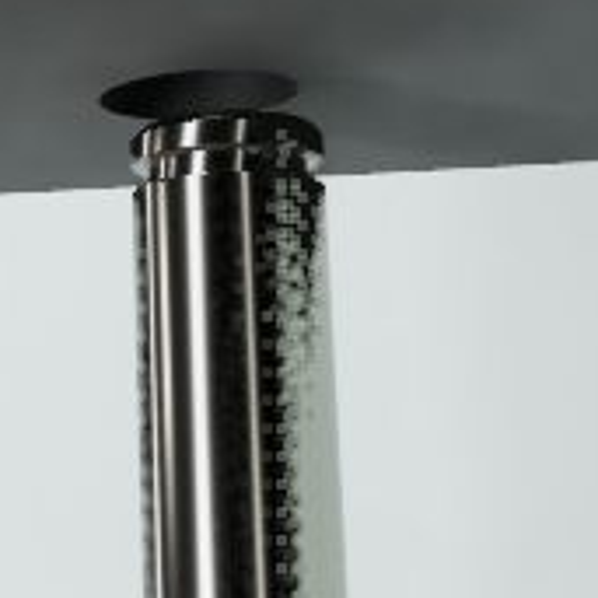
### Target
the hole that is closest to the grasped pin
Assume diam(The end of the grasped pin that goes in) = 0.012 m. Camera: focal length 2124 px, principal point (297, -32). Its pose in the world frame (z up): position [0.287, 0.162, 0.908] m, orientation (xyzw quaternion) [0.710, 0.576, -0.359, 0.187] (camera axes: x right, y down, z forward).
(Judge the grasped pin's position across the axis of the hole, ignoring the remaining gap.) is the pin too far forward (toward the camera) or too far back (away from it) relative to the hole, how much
too far forward, 2 mm
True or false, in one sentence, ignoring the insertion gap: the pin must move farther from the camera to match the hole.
True, it must move farther from the camera.
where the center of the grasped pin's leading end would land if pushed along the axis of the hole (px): (223, 87)
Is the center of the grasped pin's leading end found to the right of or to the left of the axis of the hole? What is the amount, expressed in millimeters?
right, 2 mm
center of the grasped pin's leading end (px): (226, 130)
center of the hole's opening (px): (199, 95)
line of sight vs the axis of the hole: 76°
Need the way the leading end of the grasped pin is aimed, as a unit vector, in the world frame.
[-1.00, 0.01, -0.03]
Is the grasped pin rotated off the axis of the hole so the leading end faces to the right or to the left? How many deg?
right, 2°
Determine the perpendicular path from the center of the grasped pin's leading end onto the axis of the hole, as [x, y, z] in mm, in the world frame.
[0.0, -2.2, 0.0]
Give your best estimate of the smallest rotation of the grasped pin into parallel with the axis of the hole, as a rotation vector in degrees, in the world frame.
[0, 1, 1]
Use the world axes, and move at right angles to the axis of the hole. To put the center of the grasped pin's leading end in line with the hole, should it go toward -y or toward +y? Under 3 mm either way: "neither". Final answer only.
neither
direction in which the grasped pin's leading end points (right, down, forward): [-0.05, -0.95, 0.30]
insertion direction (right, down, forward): [-0.08, -0.95, 0.29]
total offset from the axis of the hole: 2 mm
